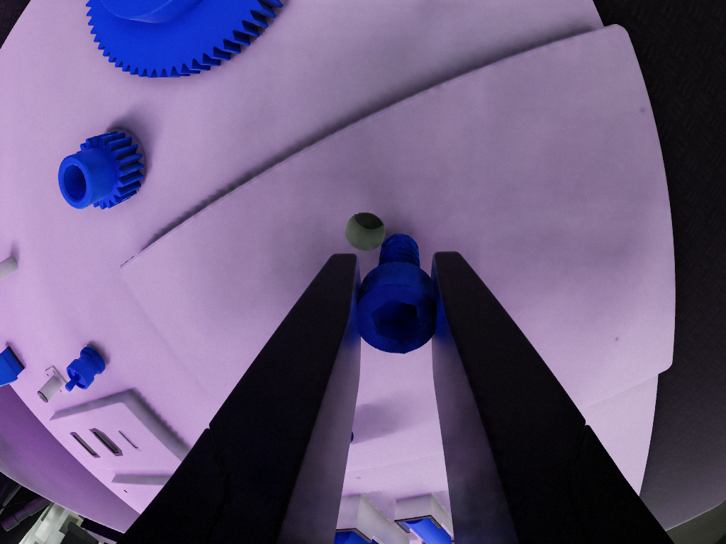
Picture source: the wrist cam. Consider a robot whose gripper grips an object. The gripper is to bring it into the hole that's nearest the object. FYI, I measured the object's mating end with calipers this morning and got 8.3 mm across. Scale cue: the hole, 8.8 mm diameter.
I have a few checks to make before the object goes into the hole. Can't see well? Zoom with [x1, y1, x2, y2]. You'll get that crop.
[330, 170, 520, 360]
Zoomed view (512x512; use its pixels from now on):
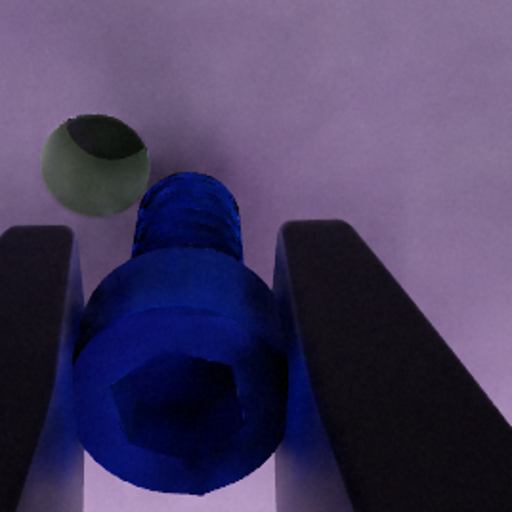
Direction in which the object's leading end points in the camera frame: [0.12, -0.44, 0.89]
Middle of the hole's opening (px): (94, 166)
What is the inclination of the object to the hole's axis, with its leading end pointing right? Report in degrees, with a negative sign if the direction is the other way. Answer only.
0
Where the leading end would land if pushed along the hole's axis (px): (189, 203)
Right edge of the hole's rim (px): (148, 176)
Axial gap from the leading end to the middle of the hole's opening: 3 mm
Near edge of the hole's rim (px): (102, 115)
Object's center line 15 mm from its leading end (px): (182, 303)
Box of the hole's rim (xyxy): [41, 115, 148, 216]
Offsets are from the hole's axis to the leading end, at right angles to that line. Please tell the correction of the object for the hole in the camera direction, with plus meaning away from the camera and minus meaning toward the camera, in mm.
-2 mm
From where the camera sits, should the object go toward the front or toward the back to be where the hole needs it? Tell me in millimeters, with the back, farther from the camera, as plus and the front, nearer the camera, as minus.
-2 mm
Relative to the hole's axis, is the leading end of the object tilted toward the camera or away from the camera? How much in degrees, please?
1 degree away
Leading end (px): (188, 217)
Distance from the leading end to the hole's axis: 8 mm
